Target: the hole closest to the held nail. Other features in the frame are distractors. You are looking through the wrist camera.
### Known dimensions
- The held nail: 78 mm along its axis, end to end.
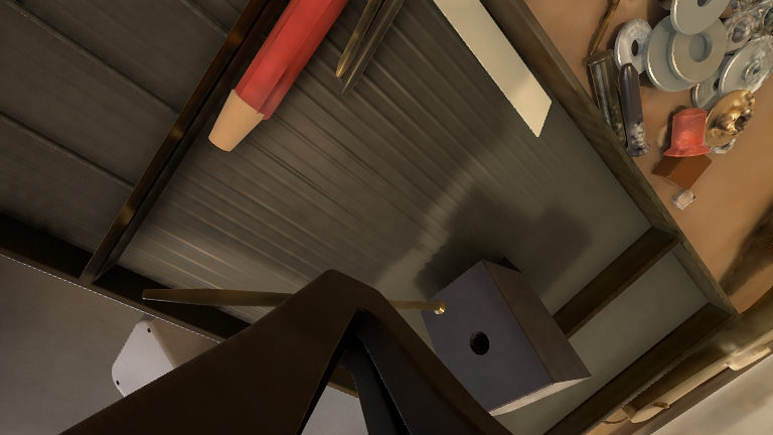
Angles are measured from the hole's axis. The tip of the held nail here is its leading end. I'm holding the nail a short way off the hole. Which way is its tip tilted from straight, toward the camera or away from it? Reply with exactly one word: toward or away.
away

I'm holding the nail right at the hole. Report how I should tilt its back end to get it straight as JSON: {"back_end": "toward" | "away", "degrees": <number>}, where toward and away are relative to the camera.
{"back_end": "away", "degrees": 8}

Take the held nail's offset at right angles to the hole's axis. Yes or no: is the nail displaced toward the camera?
No

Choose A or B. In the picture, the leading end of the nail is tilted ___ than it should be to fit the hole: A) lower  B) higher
B

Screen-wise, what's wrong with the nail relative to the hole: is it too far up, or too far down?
It's too far up on the screen.

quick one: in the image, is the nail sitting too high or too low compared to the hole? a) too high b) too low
a
